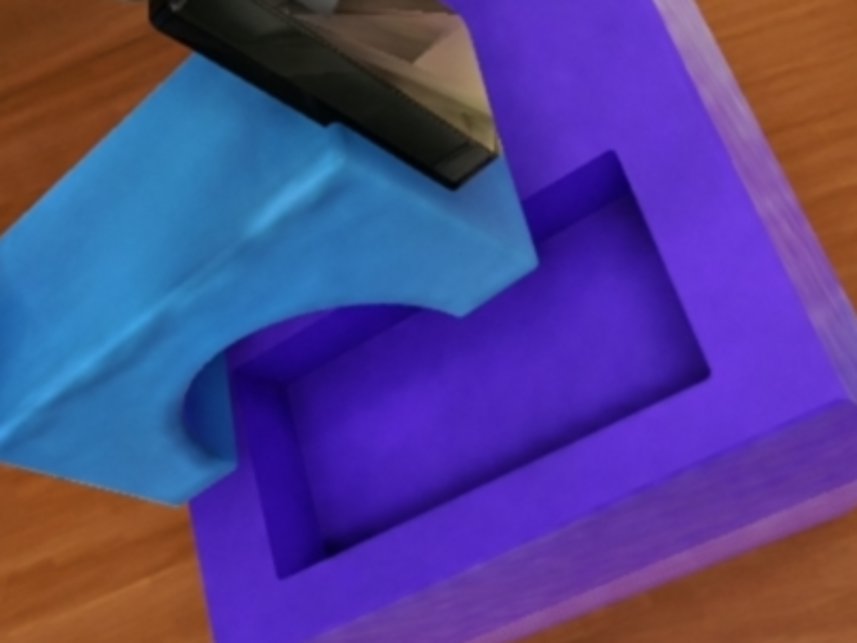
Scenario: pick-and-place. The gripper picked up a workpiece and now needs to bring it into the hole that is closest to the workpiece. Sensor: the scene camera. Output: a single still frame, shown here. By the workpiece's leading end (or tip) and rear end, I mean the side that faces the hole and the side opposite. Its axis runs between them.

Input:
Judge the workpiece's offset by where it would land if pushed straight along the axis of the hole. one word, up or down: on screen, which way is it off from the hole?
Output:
up
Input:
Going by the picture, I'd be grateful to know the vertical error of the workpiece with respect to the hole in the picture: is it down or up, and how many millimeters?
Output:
Up, 3.2 mm
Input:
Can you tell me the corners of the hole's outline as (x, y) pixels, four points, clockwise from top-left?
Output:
[232, 370], [613, 147], [713, 376], [277, 583]
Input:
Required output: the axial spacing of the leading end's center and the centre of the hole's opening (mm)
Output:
10.9
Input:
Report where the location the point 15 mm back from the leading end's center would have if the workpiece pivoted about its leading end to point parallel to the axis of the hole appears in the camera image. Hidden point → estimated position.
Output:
[243, 267]
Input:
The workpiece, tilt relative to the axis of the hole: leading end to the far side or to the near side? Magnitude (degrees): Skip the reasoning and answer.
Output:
11 degrees to the near side
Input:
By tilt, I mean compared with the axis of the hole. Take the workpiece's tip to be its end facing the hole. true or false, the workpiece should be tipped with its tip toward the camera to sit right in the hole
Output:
false
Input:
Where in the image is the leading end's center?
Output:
[323, 299]
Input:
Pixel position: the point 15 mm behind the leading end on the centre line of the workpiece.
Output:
[229, 259]
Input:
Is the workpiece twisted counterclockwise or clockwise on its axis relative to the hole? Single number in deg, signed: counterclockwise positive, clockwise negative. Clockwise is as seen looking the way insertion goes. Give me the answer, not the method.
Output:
1
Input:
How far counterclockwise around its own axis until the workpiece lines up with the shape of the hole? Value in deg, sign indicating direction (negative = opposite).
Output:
-1
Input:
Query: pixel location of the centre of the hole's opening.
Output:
[439, 373]
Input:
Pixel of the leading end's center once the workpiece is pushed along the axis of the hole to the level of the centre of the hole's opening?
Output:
[374, 320]
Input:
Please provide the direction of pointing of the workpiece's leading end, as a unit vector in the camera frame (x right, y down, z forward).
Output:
[0.69, 0.34, 0.64]
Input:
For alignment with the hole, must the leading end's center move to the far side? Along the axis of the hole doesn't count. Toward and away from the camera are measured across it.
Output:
No
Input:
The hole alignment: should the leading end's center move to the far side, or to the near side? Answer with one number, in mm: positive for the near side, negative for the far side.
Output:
12.5
